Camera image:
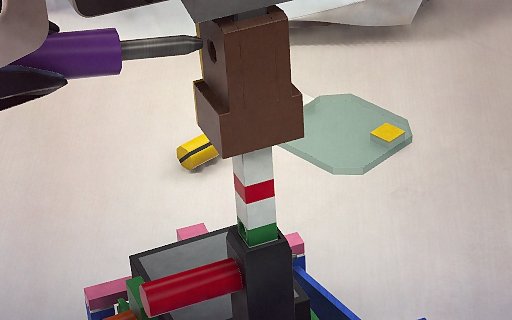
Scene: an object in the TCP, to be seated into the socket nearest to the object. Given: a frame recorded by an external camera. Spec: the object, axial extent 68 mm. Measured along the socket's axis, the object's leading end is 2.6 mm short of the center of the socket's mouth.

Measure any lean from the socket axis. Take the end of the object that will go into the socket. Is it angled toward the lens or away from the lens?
Toward the lens
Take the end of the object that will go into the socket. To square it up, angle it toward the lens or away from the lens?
Away from the lens
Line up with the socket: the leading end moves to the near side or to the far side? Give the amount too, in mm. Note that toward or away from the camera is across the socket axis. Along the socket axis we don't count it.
near side, 0.8 mm
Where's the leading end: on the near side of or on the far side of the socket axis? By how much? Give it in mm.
far side, 0.8 mm
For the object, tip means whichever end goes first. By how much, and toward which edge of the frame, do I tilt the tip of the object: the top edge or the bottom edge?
8° toward the top edge
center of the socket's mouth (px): [212, 50]
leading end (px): [202, 43]
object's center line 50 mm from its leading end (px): [59, 56]
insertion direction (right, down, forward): [0.92, -0.25, 0.29]
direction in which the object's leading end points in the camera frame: [0.96, -0.12, 0.27]
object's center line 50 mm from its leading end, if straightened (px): [64, 76]
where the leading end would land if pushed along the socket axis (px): [209, 41]
